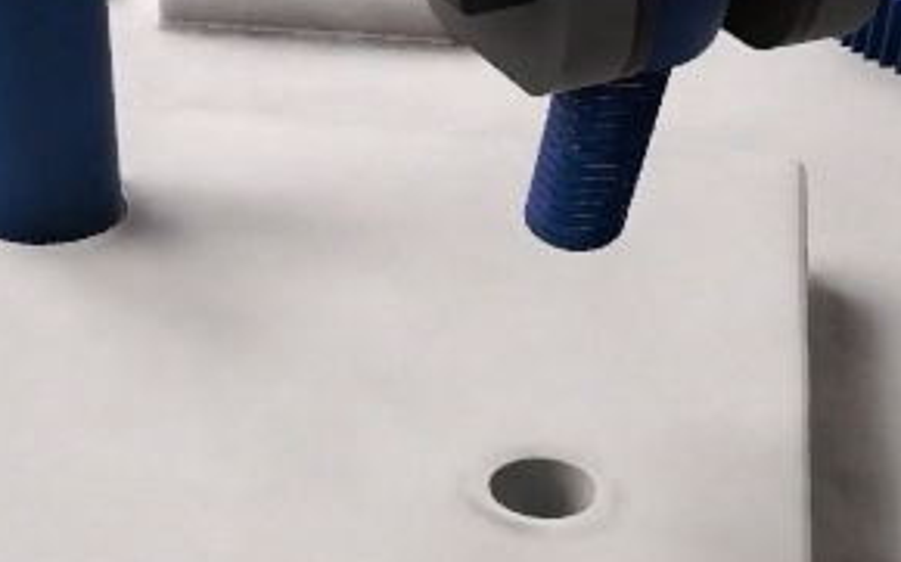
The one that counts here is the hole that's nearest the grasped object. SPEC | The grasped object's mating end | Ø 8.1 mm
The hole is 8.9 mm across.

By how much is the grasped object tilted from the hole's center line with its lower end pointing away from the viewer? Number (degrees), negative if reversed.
17
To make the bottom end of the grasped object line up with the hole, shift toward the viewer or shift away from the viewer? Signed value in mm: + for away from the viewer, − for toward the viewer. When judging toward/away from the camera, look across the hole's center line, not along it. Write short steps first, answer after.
Lower end at [573, 220], hole at [543, 486]
Gap along the axis ≈ 20.2 mm
Pushed straight in, it lands at [552, 431]
Its miss has a component of 55.9 px away from the viewer
Scale that way ≈ 6.28 px/mm
Offset = 55.9 / 6.28 = 8.9 mm
Final answer: -8.9
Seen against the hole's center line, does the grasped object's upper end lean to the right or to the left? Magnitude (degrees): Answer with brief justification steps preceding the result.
Lower end at [573, 220]
10 mm back along its center line: [599, 124]
If it were straight, that would be at [584, 102]
The difference has a component of 16.9 px to the right
At about 13.08 px/mm, that's 16.9 / 13.08 = 1.3 mm
Its upper end leans asin(1.3 / 10) = 7° that way, so its lower end points to the left
Final answer: Right, 7°
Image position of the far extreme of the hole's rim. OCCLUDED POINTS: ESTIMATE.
[546, 457]
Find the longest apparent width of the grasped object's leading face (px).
101 px
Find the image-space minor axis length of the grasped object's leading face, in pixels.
69 px
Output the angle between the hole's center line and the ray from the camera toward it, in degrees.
56°
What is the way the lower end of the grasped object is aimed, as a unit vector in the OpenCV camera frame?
[-0.07, 0.57, 0.82]
